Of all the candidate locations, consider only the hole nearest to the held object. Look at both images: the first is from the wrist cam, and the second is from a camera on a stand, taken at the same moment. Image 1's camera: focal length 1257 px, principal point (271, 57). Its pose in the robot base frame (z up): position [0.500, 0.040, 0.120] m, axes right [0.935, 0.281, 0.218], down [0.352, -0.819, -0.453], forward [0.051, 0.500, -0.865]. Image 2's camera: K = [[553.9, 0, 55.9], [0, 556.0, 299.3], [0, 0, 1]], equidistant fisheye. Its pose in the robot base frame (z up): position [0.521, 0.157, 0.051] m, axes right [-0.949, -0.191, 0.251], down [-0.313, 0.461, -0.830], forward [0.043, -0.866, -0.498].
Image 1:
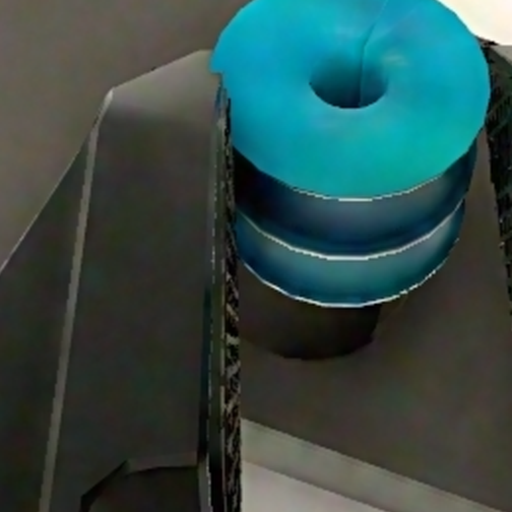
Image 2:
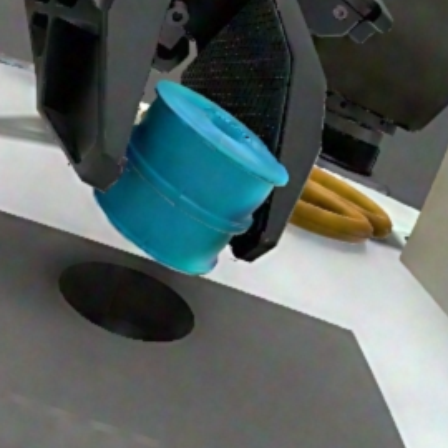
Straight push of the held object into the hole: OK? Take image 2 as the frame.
No. Tilt the held object's back end 16° left and 6° away from the camera, pivoting on its lower end. Then push it straight in.
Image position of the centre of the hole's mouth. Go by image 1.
(303, 245)
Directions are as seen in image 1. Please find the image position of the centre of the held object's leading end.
(340, 195)
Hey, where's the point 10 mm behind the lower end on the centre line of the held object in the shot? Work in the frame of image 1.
(345, 125)
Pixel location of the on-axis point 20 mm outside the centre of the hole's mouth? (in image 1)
(364, 162)
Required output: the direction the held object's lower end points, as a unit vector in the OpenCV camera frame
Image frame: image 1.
[0.00, 0.62, 0.78]
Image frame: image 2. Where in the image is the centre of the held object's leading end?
(156, 220)
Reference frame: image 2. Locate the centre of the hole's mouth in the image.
(127, 298)
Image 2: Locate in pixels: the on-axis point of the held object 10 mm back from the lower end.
(197, 165)
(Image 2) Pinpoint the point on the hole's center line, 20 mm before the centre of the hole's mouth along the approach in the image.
(173, 173)
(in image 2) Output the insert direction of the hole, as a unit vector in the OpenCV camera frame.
[-0.25, 0.83, 0.50]
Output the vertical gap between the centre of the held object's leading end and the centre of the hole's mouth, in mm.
13
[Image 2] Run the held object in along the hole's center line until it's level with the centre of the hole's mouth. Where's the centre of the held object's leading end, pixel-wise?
(127, 298)
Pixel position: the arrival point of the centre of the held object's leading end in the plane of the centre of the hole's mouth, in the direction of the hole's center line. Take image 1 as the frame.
(303, 245)
